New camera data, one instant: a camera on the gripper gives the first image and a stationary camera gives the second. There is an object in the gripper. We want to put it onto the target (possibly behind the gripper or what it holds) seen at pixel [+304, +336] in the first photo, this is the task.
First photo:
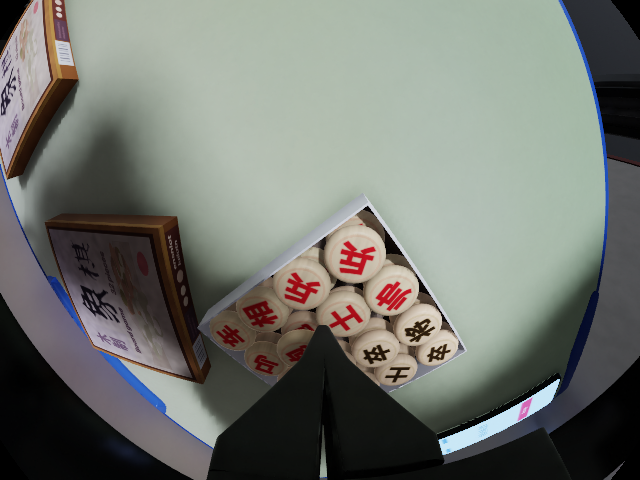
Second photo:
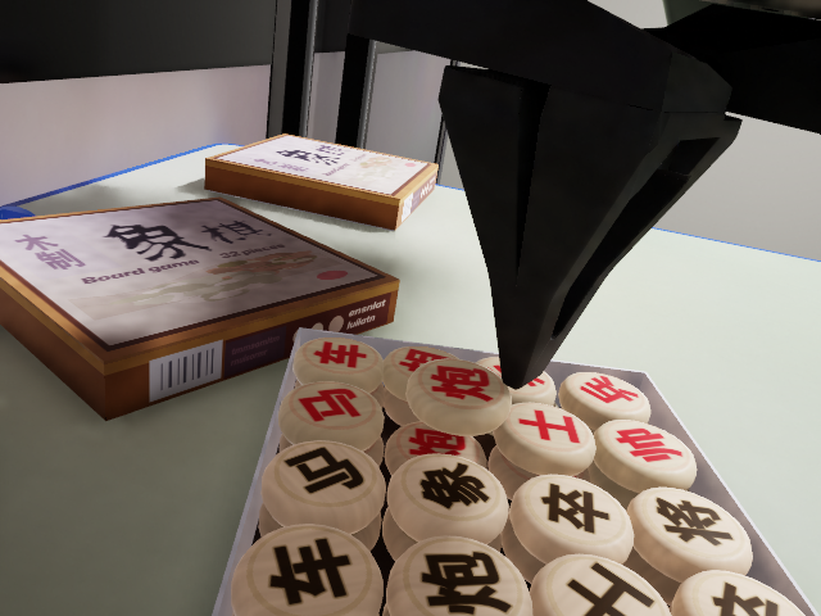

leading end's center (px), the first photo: (304, 344)
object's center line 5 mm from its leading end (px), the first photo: (303, 351)
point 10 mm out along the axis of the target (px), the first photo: (302, 349)
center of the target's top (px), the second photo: (438, 445)
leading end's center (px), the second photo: (456, 408)
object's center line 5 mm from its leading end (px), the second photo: (459, 392)
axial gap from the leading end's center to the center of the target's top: 10 mm
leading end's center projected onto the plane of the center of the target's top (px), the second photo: (449, 441)
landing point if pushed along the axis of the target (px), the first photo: (305, 331)

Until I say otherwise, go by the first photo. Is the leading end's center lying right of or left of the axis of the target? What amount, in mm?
0 mm

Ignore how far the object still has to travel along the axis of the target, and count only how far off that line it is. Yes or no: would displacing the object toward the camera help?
No

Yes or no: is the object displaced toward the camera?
Yes

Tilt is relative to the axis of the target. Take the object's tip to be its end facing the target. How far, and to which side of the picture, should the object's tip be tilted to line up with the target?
2° to the right

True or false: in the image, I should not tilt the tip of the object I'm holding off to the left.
True

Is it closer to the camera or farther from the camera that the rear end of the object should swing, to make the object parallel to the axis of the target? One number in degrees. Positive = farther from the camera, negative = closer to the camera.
-4

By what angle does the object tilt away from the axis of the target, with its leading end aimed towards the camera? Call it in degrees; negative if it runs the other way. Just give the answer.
4
